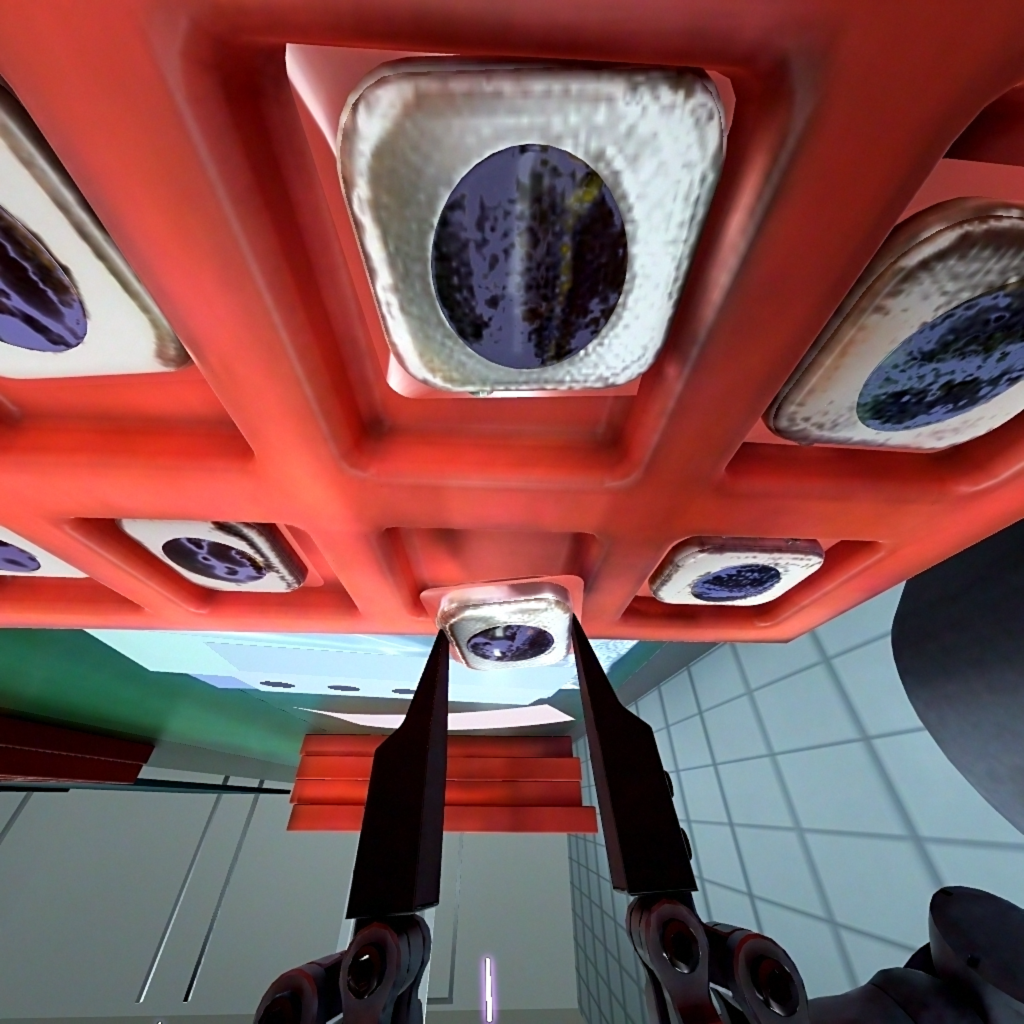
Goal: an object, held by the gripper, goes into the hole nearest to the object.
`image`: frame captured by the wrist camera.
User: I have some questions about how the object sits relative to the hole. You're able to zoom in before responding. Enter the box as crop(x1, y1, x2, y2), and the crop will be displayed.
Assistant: crop(250, 360, 750, 860)
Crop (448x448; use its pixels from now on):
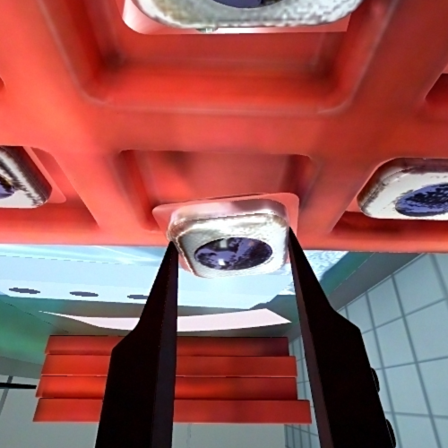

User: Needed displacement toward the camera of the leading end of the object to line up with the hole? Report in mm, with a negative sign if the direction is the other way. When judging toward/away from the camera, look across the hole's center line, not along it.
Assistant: 8.6

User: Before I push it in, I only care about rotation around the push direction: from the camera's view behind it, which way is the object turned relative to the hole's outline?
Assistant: Counterclockwise

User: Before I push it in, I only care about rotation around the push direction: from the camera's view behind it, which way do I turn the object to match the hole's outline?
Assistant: Clockwise

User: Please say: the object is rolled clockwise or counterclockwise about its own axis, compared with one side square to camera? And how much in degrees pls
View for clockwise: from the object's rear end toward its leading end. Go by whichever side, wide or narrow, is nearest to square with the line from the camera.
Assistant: Counterclockwise, 4.7°

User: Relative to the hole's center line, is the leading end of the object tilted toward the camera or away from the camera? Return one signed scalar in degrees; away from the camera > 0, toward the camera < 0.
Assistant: 5.0

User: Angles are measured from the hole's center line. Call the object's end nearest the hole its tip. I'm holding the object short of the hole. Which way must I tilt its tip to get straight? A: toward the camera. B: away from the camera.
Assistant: A

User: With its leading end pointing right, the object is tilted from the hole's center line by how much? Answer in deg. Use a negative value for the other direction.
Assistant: -3.1

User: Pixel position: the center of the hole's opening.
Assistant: [216, 202]

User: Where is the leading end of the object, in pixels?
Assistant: [232, 227]

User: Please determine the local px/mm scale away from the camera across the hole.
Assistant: 1.3

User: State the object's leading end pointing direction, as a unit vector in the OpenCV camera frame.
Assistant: [-0.05, -0.73, 0.68]

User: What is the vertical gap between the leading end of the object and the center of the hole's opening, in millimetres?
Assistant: 5.6 mm

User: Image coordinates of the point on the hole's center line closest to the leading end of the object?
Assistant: [215, 217]

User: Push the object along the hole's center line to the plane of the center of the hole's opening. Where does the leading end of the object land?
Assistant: [232, 213]
